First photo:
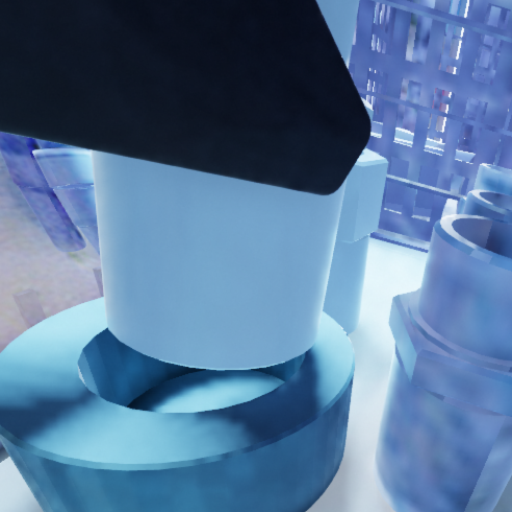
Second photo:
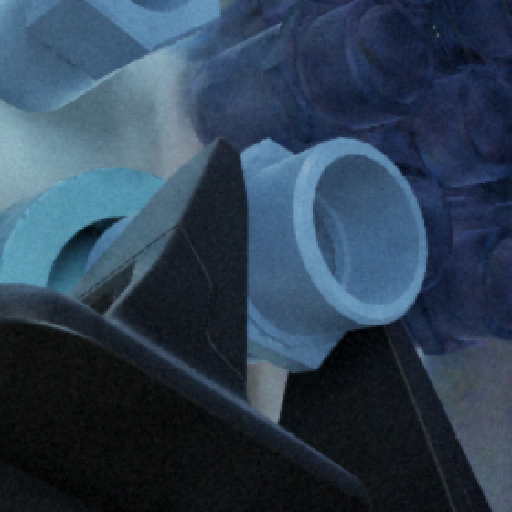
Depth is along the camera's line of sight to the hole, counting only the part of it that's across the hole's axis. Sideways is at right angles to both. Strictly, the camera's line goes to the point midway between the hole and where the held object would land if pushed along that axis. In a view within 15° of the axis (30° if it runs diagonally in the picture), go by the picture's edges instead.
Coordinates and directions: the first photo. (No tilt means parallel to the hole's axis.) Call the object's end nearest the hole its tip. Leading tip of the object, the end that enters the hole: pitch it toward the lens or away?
Away
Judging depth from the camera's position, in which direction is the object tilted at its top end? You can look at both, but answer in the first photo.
Away from the camera's position
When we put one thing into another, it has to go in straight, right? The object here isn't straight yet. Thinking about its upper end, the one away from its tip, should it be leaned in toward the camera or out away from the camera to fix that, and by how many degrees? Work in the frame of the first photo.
In toward the camera, 3.3 degrees.
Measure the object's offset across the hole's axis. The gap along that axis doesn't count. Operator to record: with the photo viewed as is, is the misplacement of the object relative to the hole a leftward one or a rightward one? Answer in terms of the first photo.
Rightward
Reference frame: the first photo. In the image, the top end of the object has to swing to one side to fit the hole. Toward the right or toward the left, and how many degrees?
Toward the left, 7.5°
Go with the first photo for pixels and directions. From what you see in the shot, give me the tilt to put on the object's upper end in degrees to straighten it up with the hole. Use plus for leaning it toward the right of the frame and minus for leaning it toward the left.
-7.5°
